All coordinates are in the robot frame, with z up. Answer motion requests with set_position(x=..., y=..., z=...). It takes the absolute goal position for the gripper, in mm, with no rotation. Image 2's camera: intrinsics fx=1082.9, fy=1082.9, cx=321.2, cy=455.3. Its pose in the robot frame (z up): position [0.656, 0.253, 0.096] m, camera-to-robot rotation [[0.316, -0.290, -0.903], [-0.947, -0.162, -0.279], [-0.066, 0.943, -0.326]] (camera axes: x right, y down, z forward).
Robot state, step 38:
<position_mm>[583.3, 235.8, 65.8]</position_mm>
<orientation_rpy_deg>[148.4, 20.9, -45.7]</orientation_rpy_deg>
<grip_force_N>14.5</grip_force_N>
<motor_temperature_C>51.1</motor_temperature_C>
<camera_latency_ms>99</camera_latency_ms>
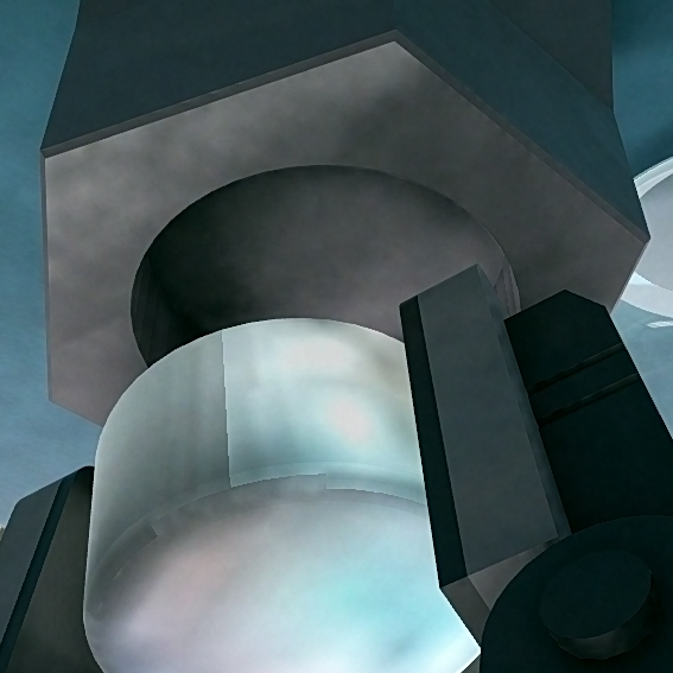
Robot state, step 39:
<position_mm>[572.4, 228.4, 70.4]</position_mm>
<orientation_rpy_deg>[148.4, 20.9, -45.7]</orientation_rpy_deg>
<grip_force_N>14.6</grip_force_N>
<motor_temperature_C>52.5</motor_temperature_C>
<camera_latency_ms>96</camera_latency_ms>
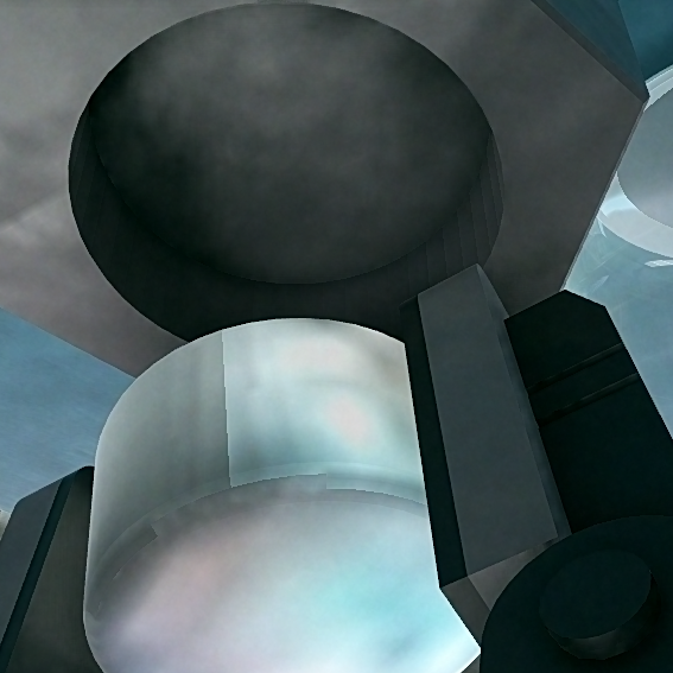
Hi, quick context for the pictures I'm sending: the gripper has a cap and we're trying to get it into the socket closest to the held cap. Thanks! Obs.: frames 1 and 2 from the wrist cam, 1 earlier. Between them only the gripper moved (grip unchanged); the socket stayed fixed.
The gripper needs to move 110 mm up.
set_position(x=572.4, y=228.4, z=180.4)
